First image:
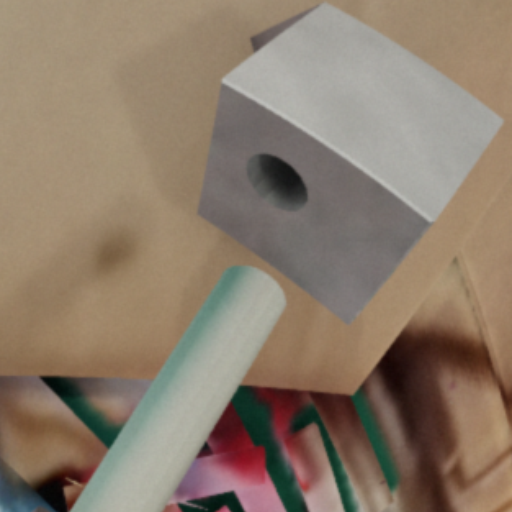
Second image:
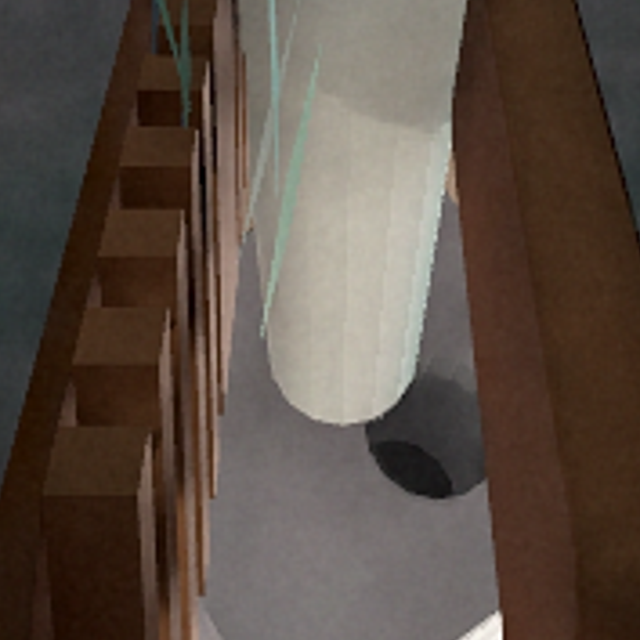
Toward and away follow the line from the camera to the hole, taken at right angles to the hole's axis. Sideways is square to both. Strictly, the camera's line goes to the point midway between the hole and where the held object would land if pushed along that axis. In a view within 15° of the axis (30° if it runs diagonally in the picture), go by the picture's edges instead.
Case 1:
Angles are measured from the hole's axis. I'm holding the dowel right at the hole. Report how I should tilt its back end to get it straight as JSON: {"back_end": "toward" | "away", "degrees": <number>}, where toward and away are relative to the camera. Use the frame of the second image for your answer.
{"back_end": "away", "degrees": 7}
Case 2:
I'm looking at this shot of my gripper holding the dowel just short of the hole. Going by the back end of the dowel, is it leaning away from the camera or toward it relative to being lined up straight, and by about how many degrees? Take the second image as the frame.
Toward the camera, 7°
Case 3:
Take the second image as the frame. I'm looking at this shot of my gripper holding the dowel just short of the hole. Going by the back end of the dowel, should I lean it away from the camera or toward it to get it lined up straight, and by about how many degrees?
Away from the camera, 7°
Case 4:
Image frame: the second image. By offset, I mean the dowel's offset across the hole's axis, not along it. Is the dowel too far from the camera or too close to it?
Too close to the camera, by 3.5 mm.
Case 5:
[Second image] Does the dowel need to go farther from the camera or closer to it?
Farther from the camera, by 3.5 mm.
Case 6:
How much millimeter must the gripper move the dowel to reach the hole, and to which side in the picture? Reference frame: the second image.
8.4 mm to the right
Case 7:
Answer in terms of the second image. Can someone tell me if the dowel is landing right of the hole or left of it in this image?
It's landing left of it.
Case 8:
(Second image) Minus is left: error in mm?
-8.4 mm
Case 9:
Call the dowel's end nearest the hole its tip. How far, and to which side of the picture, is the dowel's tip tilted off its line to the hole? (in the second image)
4° to the right
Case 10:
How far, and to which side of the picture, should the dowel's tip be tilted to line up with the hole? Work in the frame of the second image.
4° to the left
